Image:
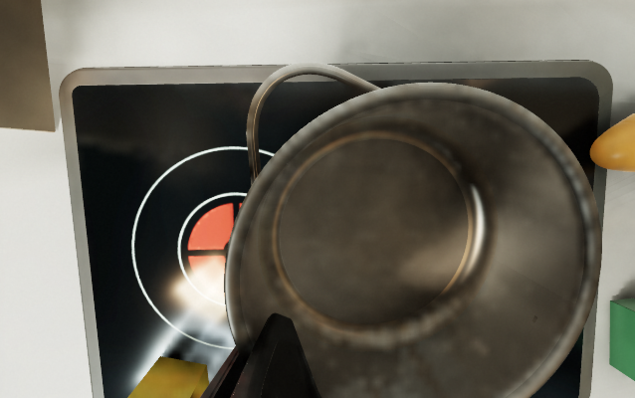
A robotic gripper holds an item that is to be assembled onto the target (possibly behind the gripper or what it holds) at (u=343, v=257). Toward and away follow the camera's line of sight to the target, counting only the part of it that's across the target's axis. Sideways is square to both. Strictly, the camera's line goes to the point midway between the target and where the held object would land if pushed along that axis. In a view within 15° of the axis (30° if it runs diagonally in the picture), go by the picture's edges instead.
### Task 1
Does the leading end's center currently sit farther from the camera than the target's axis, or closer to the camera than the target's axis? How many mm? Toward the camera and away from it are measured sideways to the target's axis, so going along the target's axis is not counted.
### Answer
closer, 4.9 mm
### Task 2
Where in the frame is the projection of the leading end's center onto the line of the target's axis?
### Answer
(347, 265)
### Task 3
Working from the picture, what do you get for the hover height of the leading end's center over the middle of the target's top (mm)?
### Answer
13.6 mm
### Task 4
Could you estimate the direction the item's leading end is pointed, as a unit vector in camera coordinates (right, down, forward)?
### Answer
[-0.09, -0.18, 0.98]
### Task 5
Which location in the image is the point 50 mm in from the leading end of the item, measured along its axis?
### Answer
(418, 282)
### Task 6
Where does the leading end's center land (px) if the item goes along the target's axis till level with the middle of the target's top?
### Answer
(370, 230)
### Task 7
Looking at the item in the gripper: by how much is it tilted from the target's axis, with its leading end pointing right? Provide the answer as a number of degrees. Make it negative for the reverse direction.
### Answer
-1
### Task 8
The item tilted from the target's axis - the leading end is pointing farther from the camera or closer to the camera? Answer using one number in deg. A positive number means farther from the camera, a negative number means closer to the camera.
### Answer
-6
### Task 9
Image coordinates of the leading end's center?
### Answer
(376, 236)
